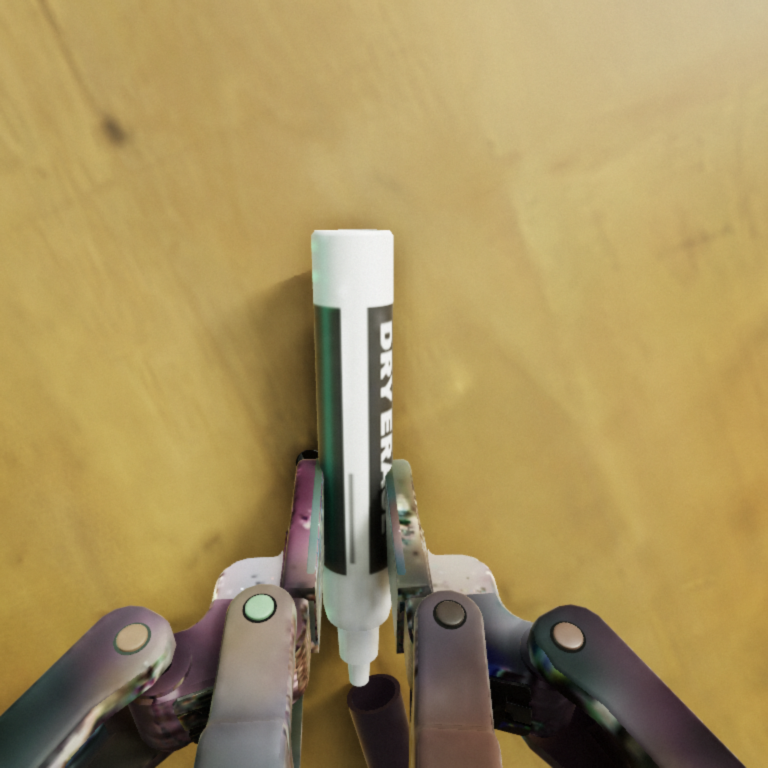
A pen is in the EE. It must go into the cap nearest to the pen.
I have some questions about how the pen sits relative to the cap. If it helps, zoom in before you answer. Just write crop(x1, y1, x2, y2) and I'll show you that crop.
crop(300, 578, 490, 768)
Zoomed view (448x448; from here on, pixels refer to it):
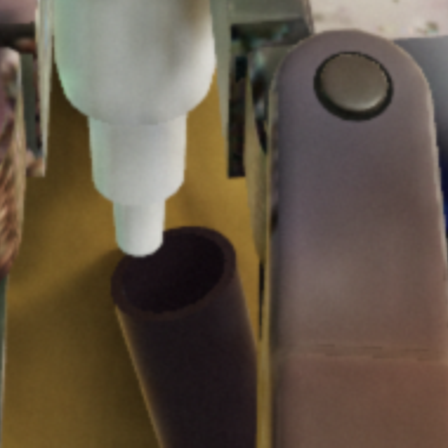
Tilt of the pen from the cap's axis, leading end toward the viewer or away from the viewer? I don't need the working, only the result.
Away
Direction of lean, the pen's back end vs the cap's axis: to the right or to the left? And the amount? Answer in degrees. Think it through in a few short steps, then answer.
Leading end at (139, 238)
20 mm back along its center line: (137, 80)
If it were straight, that would be at (94, 79)
The difference has a component of 40.3 px to the right
At about 9.56 px/mm, that's 40.3 / 9.56 = 4.2 mm
Its back end leans asin(4.2 / 20) = 12° that way, so its leading end points to the left
So: Right, 12°
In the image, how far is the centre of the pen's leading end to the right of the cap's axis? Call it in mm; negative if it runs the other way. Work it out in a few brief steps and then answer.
Leading end at (139, 238), cap at (173, 271)
Gap along the axis ≈ 5.8 mm
Pushed straight in, it lands at (152, 283)
Its miss has a component of 23.8 px to the left
Scale that way ≈ 9.19 px/mm
Offset = 23.8 / 9.19 = 2.6 mm
So: -2.6
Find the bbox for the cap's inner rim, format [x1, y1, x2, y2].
[122, 234, 224, 312]
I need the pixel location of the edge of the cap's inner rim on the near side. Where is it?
(183, 307)
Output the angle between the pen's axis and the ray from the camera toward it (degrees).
49°
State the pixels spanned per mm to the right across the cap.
9.2
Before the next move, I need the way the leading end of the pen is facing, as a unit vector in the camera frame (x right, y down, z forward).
[0.00, 0.96, 0.26]
